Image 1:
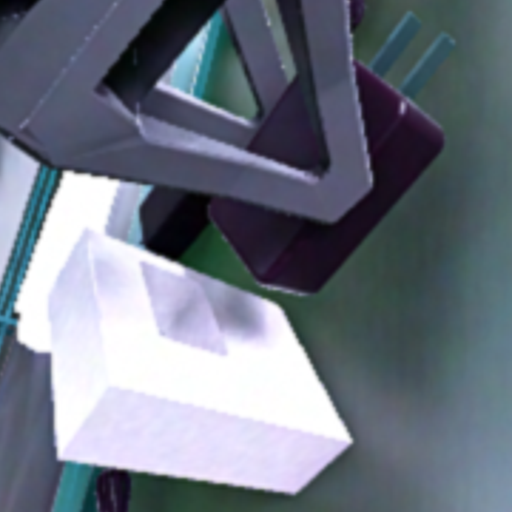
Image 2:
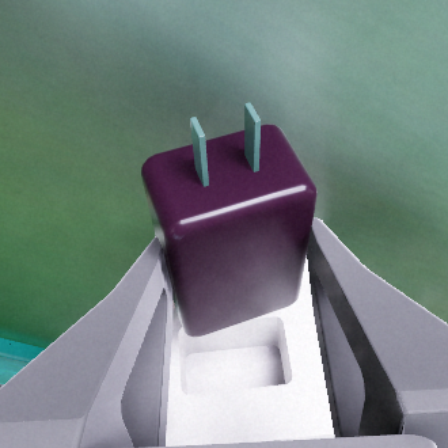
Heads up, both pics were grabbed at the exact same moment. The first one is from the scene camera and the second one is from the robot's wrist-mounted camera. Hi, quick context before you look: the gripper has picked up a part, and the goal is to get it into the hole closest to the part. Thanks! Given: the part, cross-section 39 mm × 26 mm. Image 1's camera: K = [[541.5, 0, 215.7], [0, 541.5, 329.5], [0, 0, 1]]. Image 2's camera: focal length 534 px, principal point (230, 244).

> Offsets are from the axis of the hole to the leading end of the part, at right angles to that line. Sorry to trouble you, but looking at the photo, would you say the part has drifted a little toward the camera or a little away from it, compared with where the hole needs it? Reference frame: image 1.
away

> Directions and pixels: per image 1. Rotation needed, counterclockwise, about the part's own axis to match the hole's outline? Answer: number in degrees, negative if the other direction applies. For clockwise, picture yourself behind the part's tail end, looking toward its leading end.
-14

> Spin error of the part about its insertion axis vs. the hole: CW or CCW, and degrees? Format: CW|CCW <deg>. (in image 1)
CCW 14

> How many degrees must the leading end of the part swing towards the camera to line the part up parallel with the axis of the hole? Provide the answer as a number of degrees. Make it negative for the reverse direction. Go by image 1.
+1

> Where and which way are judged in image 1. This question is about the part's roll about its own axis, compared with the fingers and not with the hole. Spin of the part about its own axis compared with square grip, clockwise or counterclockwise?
counterclockwise
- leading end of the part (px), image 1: (256, 256)
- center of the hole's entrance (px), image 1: (182, 307)
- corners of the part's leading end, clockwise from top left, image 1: (203, 213), (254, 230), (309, 300), (257, 288)
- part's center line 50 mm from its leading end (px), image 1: (362, 118)
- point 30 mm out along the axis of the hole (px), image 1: (234, 236)
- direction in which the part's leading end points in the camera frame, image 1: [-0.55, 0.69, 0.47]
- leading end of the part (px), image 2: (231, 291)
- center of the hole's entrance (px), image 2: (234, 354)
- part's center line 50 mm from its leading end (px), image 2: (228, 195)
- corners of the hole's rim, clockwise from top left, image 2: (178, 326), (282, 315), (294, 383), (181, 395)
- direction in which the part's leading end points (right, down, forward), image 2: [0.02, 0.56, 0.83]
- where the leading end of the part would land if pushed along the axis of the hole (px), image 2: (233, 327)
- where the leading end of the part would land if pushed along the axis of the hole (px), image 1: (209, 317)

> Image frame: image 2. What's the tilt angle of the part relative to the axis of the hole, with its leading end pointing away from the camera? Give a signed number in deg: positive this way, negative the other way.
0
